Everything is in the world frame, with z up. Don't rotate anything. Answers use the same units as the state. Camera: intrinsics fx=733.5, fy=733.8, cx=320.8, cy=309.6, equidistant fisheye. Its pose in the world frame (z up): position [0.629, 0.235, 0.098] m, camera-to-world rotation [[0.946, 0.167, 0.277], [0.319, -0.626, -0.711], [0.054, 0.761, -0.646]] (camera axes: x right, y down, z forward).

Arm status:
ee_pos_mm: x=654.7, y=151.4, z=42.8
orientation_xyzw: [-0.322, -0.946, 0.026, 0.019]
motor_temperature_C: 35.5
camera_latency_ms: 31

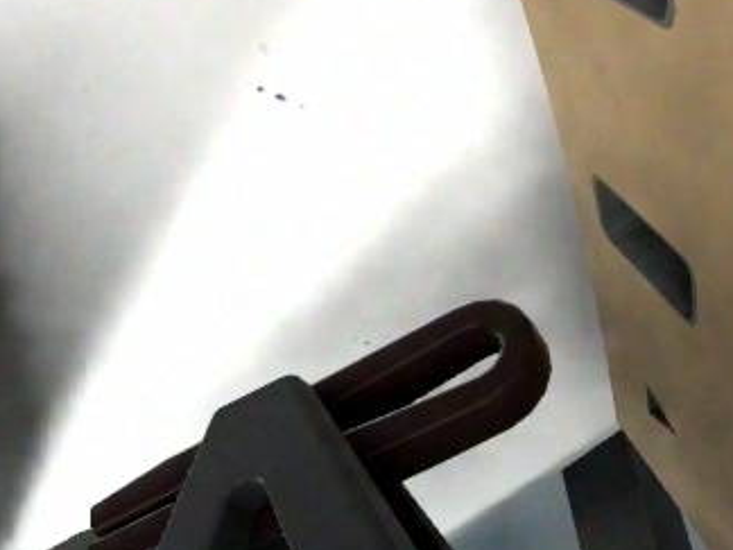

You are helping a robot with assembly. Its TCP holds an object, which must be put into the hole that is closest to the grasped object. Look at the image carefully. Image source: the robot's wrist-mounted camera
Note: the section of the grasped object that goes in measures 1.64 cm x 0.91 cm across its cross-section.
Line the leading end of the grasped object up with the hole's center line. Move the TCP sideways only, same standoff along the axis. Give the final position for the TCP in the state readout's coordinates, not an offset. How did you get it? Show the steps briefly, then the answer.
Now at x=654.7, y=151.4, z=42.8
Move by x=-3.0, y=3.6, z=0.7
x: 654.7 - 3.0 = 651.7
y: 151.4 + 3.6 = 155.0
z: 42.8 + 0.7 = 43.5
=> x=651.7, y=155.0, z=43.5
